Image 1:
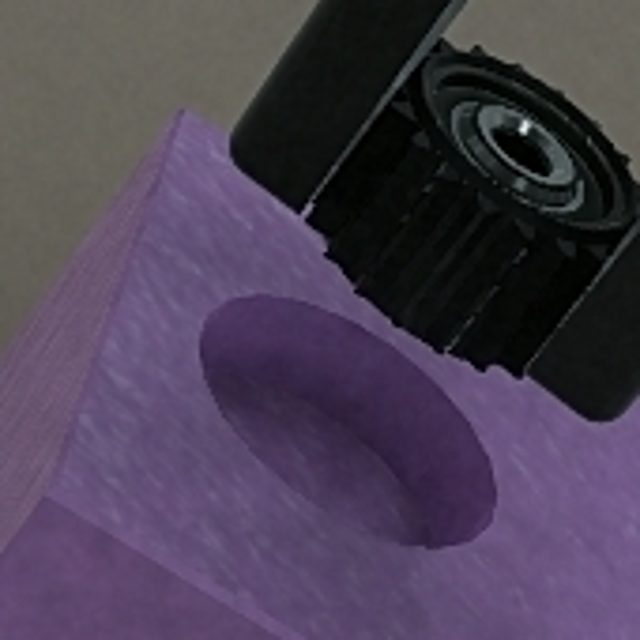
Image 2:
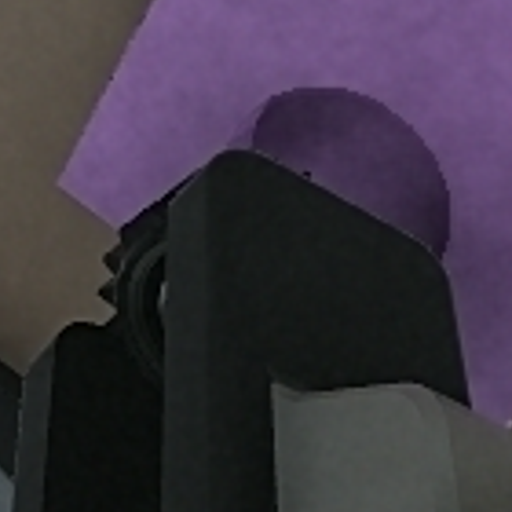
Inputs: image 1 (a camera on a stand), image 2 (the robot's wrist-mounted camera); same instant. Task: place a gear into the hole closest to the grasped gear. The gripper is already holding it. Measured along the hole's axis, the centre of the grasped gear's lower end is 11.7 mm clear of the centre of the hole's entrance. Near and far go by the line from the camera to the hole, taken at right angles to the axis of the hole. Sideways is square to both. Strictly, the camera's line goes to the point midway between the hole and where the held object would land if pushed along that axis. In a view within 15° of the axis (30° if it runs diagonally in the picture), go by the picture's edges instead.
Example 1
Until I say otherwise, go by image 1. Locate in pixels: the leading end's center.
(428, 273)
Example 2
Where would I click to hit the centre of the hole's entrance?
(349, 419)
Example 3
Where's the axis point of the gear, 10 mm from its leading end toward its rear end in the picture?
(517, 157)
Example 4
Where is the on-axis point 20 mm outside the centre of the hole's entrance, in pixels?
(520, 193)
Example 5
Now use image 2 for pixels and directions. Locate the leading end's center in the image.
(269, 267)
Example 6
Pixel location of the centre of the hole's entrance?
(331, 204)
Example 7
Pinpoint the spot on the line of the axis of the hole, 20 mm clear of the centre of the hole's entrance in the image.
(239, 301)
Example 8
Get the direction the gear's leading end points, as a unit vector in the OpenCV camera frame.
[0.39, -0.41, 0.83]
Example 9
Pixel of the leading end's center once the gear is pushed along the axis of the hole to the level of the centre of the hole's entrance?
(320, 214)
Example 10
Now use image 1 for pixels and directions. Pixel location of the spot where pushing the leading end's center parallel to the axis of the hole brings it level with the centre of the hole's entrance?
(329, 404)
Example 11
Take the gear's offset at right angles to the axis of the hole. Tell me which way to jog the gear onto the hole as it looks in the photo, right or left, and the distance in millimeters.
Right, 1.6 millimeters
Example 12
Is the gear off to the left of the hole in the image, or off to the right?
It's off to the left.
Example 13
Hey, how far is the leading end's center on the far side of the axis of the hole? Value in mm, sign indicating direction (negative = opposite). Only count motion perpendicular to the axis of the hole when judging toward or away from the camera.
0.0
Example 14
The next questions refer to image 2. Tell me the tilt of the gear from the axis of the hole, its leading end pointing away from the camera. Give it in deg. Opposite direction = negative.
0
